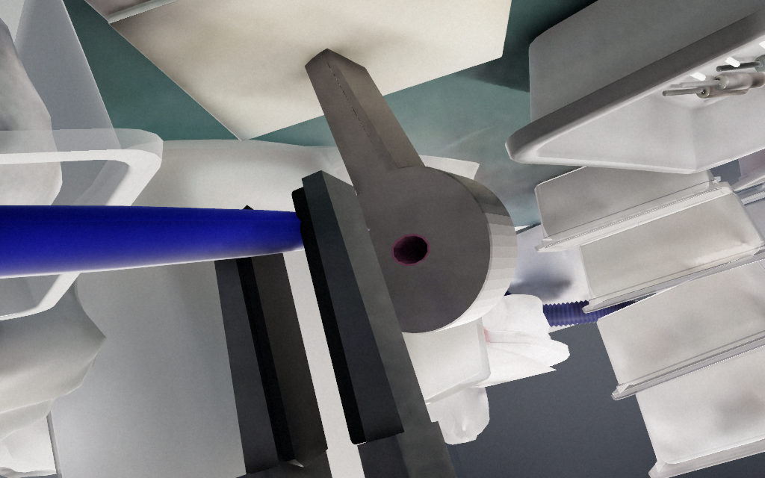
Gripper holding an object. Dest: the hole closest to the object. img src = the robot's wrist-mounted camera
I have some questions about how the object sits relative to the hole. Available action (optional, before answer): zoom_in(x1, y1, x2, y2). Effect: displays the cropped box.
zoom_in(340, 170, 460, 290)
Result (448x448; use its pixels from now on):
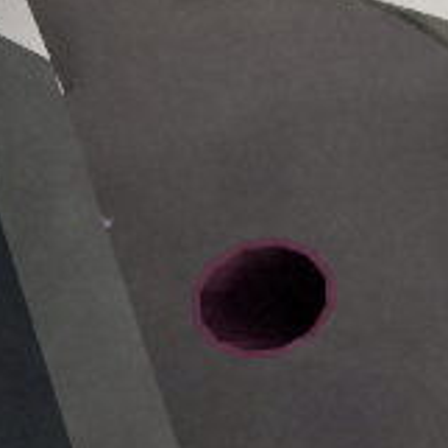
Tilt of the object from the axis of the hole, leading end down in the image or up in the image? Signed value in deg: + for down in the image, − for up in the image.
-2.2
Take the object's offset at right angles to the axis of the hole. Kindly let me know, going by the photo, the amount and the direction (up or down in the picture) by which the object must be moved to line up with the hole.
Down, 4.9 mm
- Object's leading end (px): x=107, y=223
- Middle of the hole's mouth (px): x=262, y=298
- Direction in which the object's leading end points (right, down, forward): [0.33, -0.03, 0.94]
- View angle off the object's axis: 20.6°
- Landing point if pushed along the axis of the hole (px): x=264, y=232
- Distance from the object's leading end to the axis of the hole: 4.9 mm
